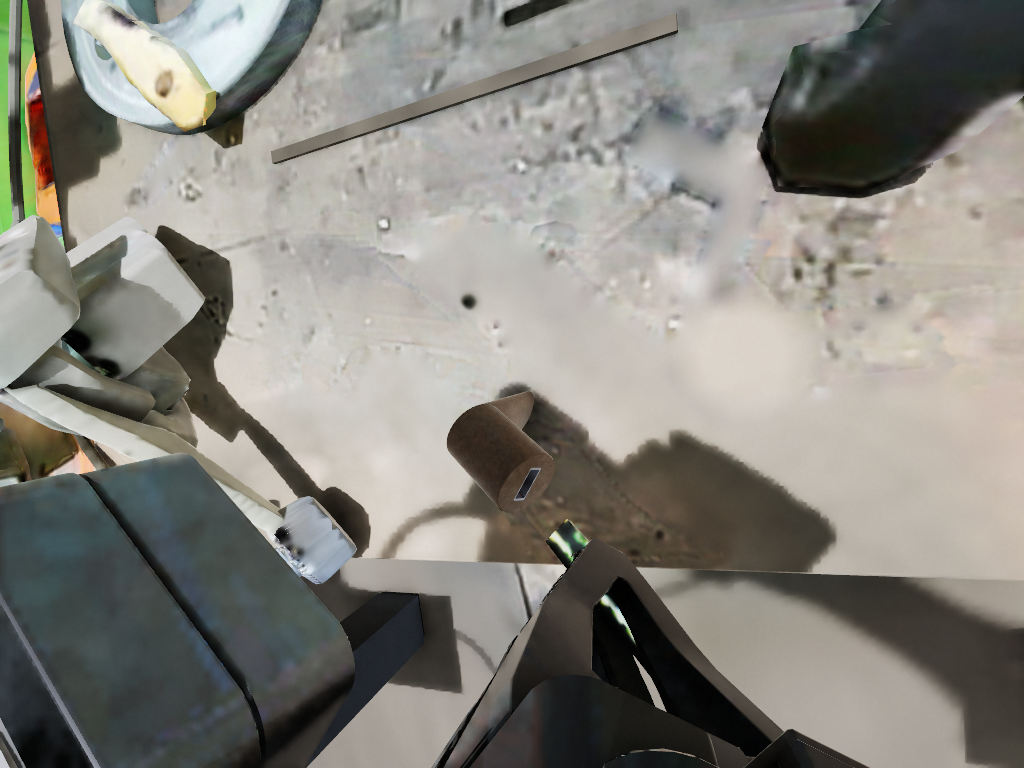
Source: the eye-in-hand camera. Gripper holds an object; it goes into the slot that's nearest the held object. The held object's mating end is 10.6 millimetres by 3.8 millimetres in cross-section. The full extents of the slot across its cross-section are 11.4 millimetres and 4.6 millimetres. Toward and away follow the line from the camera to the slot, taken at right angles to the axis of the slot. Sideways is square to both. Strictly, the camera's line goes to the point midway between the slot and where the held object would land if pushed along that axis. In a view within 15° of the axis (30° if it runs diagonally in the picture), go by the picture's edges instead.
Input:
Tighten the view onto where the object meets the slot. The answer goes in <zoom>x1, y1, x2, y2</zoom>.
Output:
<zoom>480, 450, 600, 570</zoom>
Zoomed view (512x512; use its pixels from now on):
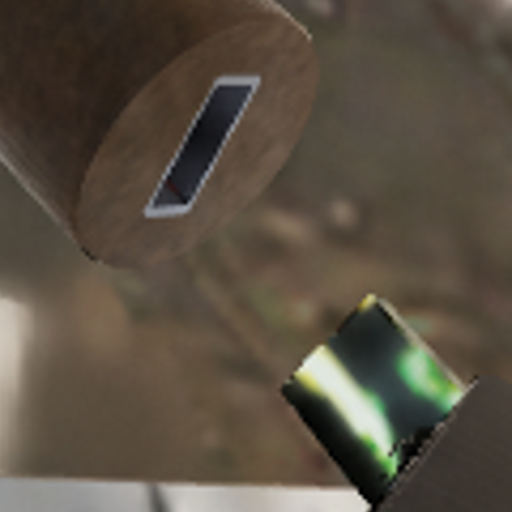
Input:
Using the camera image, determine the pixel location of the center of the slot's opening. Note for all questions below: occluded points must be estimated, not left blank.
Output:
(202, 146)
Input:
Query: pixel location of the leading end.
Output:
(332, 344)
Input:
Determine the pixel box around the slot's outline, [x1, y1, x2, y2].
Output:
[149, 85, 254, 208]
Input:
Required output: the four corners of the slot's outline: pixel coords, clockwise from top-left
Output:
(216, 85), (254, 85), (188, 205), (149, 208)
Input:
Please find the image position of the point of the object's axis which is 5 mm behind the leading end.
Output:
(377, 398)
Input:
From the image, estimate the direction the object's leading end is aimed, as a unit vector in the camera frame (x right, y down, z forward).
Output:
[-0.59, -0.58, 0.56]
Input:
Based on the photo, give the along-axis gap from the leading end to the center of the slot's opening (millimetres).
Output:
17.8 mm
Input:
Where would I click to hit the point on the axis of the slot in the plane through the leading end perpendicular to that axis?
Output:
(357, 302)
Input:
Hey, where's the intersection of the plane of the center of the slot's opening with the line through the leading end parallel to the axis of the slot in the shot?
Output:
(178, 186)
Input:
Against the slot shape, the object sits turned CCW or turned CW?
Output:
CW
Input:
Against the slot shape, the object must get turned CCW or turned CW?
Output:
CCW
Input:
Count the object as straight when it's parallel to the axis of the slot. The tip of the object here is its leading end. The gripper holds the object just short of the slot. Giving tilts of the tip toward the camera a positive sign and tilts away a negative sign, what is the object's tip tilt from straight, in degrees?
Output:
+6°
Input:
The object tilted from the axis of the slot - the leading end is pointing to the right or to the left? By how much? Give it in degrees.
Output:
right, 4°
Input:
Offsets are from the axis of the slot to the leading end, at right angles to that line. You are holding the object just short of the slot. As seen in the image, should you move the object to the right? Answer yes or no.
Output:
Yes
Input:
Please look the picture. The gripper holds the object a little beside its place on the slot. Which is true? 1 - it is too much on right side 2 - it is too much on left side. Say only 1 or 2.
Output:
2
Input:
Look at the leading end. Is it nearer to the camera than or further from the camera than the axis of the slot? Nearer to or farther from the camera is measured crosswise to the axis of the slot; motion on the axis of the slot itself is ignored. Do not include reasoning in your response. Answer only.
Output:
further
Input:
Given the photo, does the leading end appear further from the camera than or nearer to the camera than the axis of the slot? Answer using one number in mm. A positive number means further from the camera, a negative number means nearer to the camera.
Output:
1.6
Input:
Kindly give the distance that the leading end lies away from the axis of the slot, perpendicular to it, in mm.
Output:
3.7 mm
